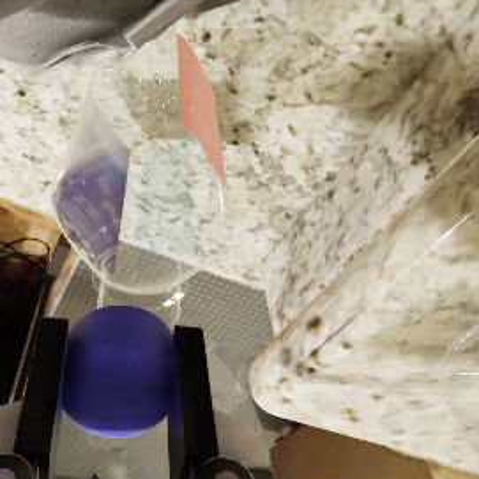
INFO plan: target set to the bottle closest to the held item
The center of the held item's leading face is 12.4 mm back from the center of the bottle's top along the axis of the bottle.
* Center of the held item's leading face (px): (121, 349)
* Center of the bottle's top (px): (138, 312)
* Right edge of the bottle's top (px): (180, 314)
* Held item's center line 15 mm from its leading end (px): (118, 387)
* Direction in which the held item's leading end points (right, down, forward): [-0.05, -0.45, 0.89]
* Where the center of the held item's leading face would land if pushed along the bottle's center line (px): (124, 316)
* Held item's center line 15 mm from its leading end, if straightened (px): (116, 396)
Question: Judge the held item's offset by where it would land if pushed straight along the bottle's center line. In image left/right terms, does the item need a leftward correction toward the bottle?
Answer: No
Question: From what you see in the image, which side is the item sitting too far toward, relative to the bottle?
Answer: The left
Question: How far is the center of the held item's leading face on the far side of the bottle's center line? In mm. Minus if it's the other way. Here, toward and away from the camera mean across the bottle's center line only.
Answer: 2.4
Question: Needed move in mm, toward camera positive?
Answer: 2.4 mm
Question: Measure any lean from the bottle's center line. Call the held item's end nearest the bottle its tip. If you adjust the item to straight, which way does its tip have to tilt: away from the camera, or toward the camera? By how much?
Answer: Toward the camera, 13.9 degrees
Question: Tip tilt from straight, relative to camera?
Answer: 13.9° away from the camera.
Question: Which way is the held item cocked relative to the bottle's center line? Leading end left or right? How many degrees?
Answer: 1.1 degrees left
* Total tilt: 13.9 degrees
